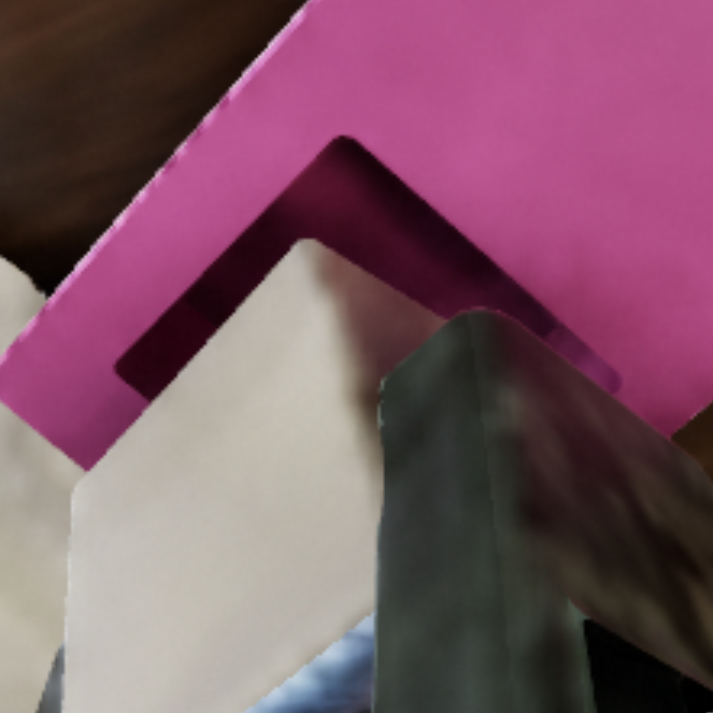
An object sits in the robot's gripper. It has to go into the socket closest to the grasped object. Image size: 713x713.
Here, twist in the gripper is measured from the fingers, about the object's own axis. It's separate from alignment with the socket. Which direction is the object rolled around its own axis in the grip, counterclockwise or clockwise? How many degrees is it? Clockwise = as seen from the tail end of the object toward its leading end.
1° counterclockwise
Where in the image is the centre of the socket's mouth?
[363, 381]
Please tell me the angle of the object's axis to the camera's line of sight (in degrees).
45
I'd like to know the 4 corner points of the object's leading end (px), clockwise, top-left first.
[299, 224], [586, 400], [359, 606], [68, 487]
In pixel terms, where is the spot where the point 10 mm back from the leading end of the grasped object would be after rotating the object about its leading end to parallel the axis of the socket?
[318, 537]
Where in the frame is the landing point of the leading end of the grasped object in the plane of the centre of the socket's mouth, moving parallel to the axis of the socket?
[345, 400]
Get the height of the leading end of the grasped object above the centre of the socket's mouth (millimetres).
7.1
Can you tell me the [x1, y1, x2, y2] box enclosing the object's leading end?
[68, 224, 586, 606]
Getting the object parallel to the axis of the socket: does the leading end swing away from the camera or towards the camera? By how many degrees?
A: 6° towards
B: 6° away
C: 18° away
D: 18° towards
B
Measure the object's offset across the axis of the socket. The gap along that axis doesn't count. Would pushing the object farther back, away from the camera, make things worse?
Yes
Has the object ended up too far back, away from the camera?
Yes
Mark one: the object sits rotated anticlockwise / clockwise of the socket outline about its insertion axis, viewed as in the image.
anticlockwise
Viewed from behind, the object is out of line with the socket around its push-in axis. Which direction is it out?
Counterclockwise
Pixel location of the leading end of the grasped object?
[335, 450]
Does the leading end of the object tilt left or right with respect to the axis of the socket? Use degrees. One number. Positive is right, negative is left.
-18
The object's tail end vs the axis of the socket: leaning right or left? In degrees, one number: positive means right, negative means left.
18
